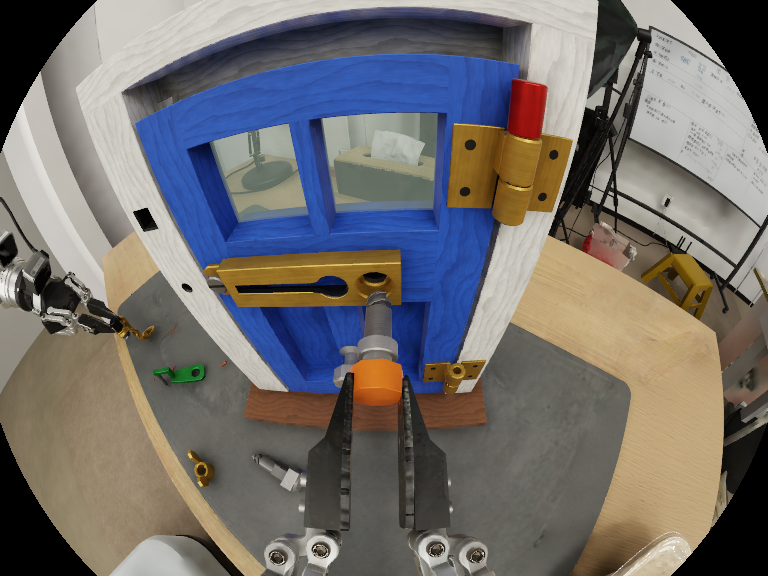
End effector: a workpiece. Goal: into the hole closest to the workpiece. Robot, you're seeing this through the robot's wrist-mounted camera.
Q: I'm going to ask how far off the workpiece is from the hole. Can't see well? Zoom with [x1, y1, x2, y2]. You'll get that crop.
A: [320, 250, 430, 360]
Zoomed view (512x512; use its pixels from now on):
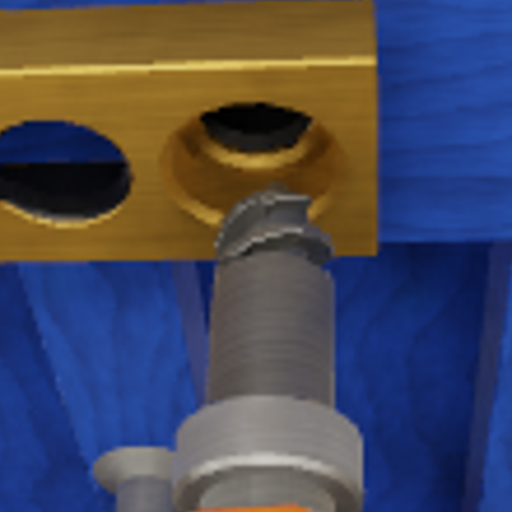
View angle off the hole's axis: 47°
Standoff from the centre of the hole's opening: 0 mm
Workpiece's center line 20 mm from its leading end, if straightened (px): (272, 341)
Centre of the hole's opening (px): (253, 167)
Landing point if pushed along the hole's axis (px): (276, 183)

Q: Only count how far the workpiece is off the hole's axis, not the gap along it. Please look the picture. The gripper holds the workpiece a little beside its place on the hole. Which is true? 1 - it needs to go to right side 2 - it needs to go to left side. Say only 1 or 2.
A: 2

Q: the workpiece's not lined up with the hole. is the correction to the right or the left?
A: to the left
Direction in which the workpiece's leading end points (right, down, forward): [0.01, -0.74, 0.68]
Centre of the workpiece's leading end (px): (276, 186)

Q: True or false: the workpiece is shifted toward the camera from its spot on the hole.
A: False

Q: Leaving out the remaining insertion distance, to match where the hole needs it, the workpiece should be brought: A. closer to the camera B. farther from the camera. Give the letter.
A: A

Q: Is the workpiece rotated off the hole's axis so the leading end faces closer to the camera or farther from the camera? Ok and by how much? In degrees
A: 0°
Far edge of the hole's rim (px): (252, 223)
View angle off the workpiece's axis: 48°
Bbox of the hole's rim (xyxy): [169, 107, 337, 221]
